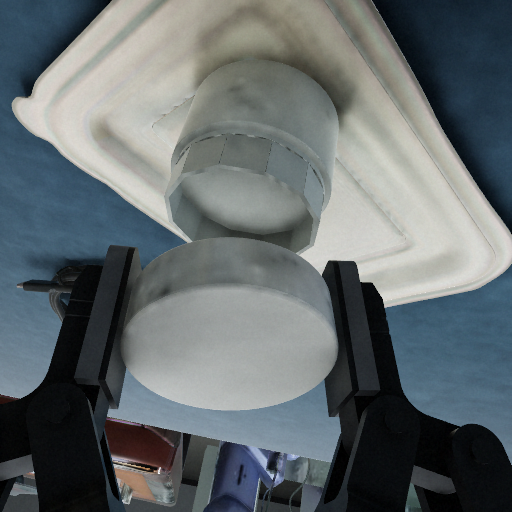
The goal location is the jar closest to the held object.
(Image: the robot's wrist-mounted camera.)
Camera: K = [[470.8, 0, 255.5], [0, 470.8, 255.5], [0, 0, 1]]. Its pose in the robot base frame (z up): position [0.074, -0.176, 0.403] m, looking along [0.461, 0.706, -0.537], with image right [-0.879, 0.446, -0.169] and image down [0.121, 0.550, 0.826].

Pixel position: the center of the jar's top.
(240, 221)

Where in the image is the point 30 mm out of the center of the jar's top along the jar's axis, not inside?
(219, 310)

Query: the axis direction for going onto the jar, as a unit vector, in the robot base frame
[0.00, 0.00, -1.00]

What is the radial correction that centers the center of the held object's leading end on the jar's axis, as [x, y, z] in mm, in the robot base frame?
[1.5, -3.1, 0.0]

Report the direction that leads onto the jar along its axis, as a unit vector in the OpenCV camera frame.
[0.17, -0.83, 0.54]

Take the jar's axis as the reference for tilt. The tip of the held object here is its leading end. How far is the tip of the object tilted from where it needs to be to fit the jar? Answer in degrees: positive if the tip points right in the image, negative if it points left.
-8°

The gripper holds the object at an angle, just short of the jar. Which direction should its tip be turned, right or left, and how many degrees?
Right, 8 degrees

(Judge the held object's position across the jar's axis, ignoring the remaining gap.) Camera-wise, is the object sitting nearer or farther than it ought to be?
farther

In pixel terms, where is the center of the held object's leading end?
(231, 308)

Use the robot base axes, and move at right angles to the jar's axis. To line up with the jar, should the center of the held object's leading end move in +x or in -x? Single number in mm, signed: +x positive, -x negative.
1.5

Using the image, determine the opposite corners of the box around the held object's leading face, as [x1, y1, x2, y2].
[131, 235, 330, 363]

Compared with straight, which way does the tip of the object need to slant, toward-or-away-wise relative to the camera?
Toward the camera

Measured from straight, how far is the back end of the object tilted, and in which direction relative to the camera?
14°, toward the camera

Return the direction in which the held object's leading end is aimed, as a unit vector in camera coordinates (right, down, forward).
[-0.02, -0.70, 0.72]

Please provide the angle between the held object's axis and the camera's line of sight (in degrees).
51°

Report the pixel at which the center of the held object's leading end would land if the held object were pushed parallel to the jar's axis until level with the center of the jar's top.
(249, 226)
